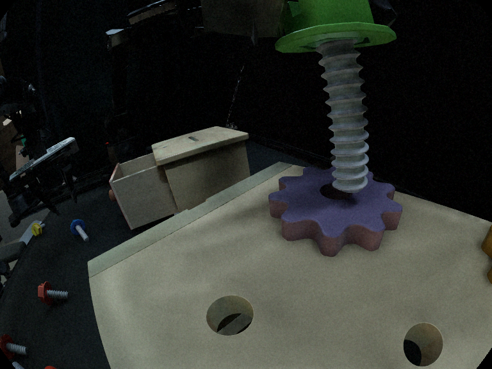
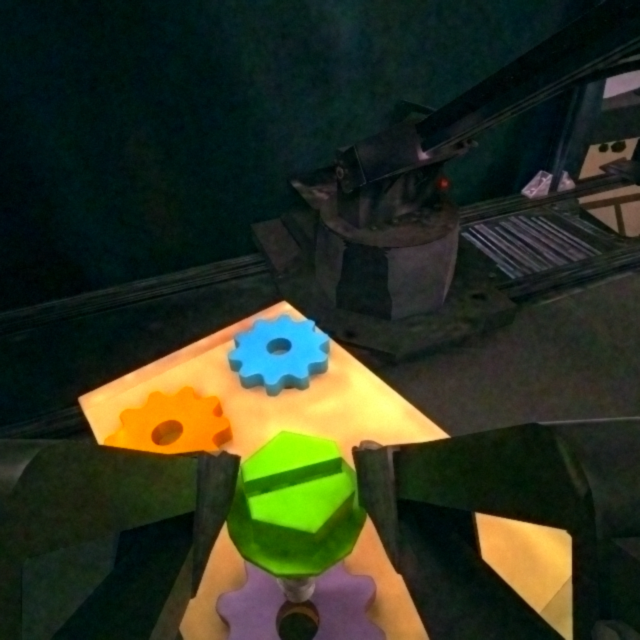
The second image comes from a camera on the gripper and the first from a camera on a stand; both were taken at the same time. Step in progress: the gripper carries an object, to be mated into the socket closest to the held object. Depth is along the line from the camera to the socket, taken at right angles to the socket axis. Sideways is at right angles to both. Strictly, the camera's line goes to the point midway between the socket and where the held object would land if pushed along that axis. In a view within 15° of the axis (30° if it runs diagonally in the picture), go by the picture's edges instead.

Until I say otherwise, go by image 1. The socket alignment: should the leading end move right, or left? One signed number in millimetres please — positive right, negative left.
-4.2
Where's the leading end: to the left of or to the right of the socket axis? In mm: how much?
right, 4.2 mm
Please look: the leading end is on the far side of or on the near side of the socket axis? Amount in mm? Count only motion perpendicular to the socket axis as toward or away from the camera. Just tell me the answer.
near side, 7.2 mm
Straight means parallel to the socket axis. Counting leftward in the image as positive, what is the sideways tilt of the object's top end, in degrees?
4.2°
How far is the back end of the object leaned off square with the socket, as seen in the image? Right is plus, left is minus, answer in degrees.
-4.2°
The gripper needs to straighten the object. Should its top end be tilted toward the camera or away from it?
away
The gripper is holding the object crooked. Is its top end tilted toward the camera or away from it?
toward
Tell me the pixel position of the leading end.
[347, 187]
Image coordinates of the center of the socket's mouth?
[336, 190]
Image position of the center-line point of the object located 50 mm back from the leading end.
[331, 32]
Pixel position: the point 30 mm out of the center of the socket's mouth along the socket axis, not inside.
[338, 112]
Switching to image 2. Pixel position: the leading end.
[297, 583]
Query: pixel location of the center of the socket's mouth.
[297, 620]
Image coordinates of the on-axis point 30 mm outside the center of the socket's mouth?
[288, 580]
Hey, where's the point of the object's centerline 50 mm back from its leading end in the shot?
[299, 499]
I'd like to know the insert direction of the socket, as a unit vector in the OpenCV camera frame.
[0.05, 0.77, 0.63]
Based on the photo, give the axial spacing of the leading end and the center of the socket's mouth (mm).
5.7 mm
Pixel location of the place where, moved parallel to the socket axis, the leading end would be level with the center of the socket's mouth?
[299, 591]
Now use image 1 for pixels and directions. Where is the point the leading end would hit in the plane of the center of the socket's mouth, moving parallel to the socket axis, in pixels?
[346, 201]
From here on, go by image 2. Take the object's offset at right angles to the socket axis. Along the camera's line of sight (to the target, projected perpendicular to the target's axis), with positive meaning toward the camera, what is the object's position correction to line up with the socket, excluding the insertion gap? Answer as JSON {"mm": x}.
{"mm": 8.0}
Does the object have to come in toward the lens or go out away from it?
in
